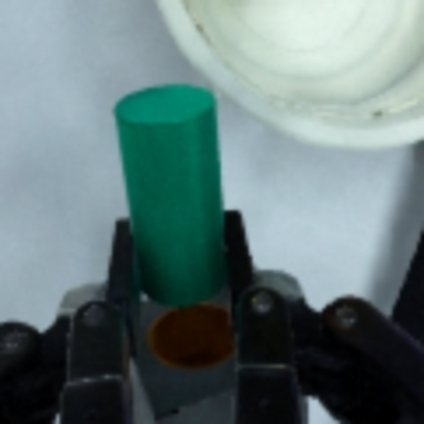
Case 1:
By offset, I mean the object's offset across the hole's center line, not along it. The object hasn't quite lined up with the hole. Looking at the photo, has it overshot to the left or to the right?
It has overshot to the left.
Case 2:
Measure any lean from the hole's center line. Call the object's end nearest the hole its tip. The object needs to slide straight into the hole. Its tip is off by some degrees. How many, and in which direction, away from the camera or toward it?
7.1 degrees, away from the camera.
